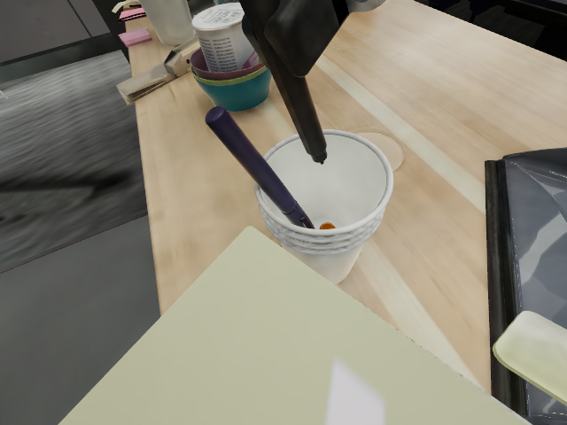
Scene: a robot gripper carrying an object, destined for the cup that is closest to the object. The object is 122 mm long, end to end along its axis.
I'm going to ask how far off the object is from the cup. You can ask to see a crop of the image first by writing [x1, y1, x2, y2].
[240, 90, 450, 300]
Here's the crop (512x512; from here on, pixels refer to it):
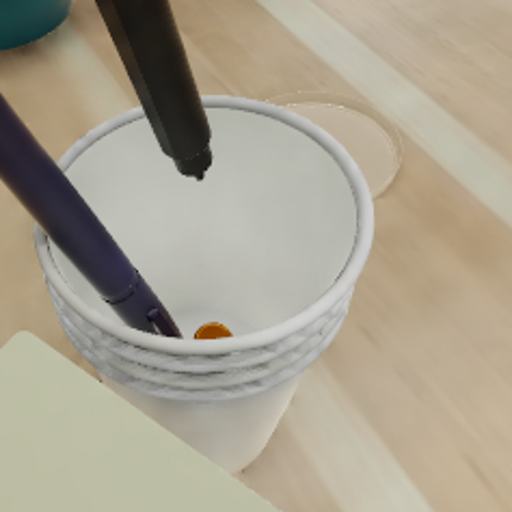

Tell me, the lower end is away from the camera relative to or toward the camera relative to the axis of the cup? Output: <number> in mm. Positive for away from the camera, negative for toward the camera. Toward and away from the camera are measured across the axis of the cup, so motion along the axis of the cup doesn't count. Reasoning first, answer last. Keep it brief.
Lower end at [200, 178], cup at [197, 204]
Gap along the axis ≈ 4.6 mm
Pushed straight in, it lands at [200, 192]
Its miss has a component of 11.6 px away from the camera
Scale that way ≈ 3.1 px/mm
Offset = 11.6 / 3.1 = 3.7 mm
=> 3.7

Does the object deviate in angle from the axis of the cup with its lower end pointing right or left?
right

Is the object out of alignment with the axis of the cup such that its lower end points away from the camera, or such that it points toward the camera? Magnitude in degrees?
away, 10 degrees
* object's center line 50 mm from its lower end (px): [135, 8]
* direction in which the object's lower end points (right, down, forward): [0.34, 0.41, 0.85]
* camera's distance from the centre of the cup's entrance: 15.3 cm
